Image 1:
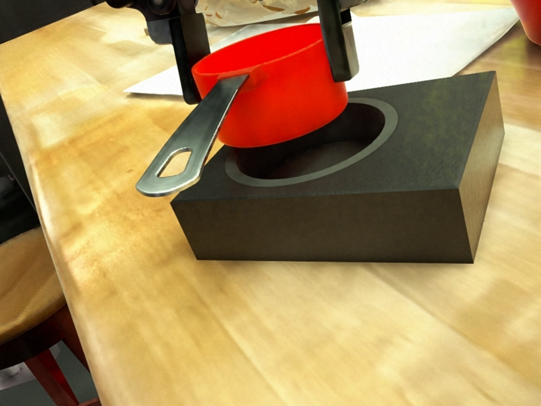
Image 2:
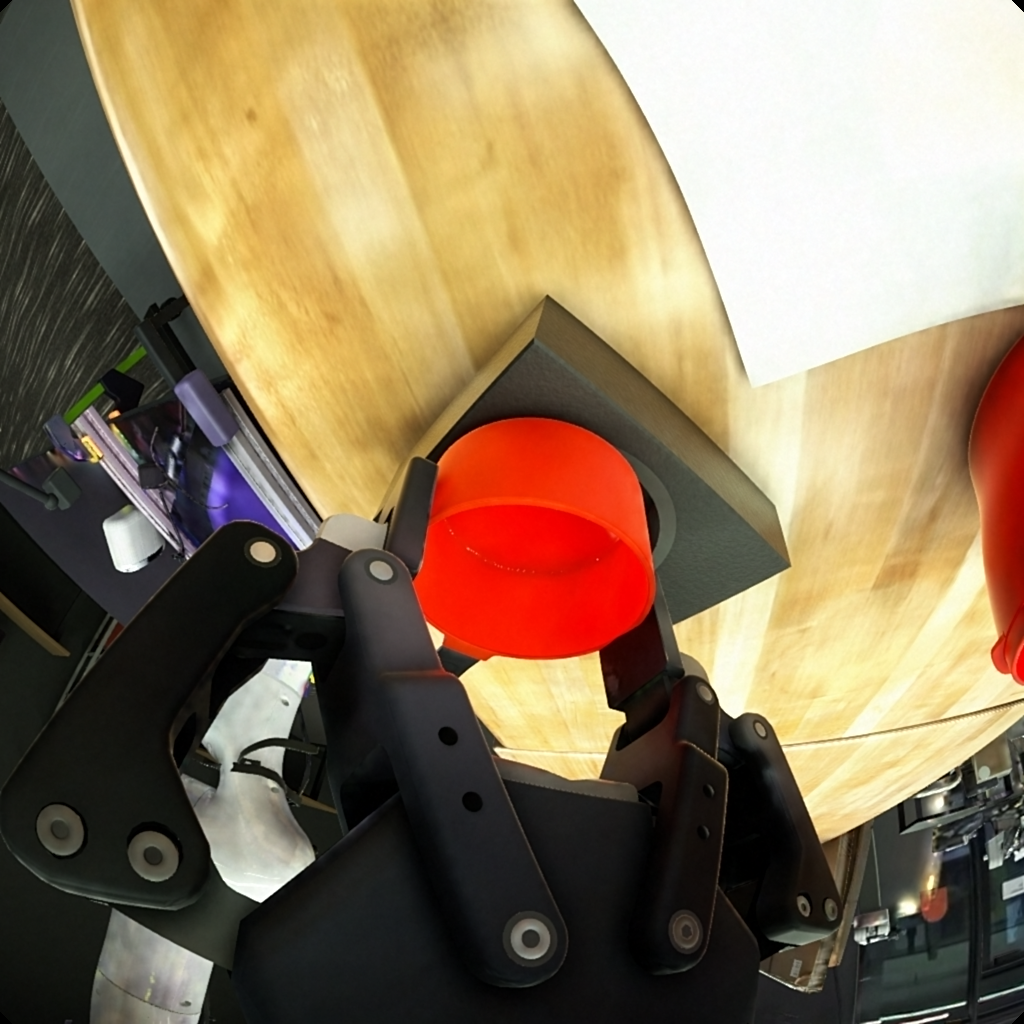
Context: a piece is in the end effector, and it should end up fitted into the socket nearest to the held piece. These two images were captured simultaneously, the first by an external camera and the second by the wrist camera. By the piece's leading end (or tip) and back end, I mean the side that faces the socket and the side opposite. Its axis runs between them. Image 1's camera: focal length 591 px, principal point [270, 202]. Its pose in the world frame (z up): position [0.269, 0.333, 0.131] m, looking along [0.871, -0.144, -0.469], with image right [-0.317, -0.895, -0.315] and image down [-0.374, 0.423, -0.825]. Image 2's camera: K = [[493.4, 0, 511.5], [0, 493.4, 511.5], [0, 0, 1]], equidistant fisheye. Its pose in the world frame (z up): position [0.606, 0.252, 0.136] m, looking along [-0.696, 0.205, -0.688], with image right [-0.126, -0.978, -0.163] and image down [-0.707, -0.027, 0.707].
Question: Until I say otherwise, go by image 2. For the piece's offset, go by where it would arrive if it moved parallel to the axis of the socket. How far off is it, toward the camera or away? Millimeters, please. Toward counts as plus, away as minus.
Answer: +15.8 mm

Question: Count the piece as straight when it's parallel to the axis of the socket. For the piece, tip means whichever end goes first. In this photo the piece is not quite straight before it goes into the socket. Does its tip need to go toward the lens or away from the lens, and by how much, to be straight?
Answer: Toward the lens, 2.5°

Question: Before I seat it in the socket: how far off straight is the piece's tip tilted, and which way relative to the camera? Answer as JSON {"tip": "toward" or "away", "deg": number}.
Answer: {"tip": "away", "deg": 2.5}

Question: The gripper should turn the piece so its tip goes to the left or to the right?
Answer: So the tip goes to the right.

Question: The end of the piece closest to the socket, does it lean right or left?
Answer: It leans left.
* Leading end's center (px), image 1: [282, 119]
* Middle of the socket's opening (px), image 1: [308, 138]
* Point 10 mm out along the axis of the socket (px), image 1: [301, 116]
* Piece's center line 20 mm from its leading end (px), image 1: [269, 76]
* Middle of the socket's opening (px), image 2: [555, 529]
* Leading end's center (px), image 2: [535, 503]
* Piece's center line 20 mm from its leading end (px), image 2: [529, 556]
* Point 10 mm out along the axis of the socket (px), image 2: [552, 553]
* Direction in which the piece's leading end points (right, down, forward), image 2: [0.12, -0.68, 0.72]
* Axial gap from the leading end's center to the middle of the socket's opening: 0.59 cm
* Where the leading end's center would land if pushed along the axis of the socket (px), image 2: [538, 489]
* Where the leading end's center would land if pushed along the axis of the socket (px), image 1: [286, 131]
